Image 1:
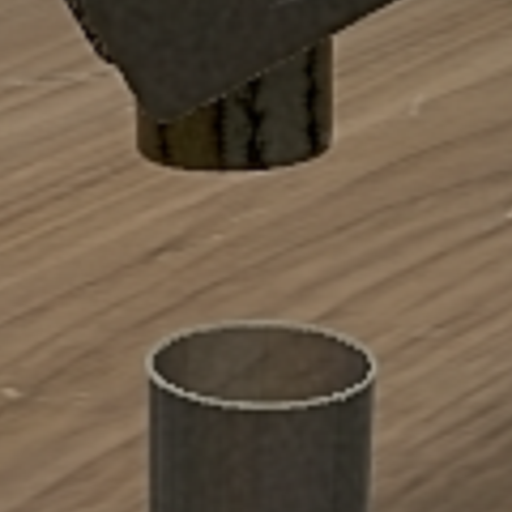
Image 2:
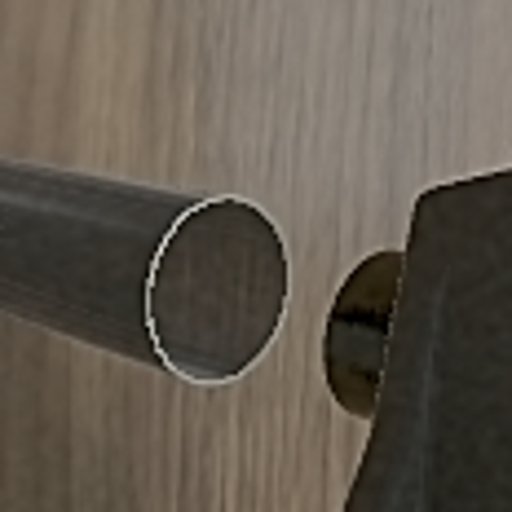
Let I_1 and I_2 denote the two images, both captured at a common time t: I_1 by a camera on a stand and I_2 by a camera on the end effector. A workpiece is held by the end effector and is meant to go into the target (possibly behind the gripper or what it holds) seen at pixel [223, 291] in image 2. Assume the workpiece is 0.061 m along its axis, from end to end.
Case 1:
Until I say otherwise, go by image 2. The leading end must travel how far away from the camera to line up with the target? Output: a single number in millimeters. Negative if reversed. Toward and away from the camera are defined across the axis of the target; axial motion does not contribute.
-4.2

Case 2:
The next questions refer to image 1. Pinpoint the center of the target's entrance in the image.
(261, 361)

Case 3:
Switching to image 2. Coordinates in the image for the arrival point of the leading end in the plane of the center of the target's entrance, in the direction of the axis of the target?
(251, 301)

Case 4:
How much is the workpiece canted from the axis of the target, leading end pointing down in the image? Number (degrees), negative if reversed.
-0.3

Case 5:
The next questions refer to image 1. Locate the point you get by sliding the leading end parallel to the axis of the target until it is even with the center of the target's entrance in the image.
(231, 346)

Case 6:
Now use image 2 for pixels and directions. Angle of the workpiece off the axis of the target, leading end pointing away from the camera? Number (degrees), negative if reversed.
-3.4

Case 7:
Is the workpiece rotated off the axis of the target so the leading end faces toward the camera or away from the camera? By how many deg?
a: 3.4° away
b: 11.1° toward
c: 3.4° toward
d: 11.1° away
c

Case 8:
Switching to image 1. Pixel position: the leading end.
(234, 149)

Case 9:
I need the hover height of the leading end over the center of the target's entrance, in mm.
17.1 mm

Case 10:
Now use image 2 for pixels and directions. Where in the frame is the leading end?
(377, 333)

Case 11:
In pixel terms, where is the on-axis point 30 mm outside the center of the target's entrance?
(460, 350)

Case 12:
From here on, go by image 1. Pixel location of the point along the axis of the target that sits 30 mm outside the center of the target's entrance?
(268, 4)

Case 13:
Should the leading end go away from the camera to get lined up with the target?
No
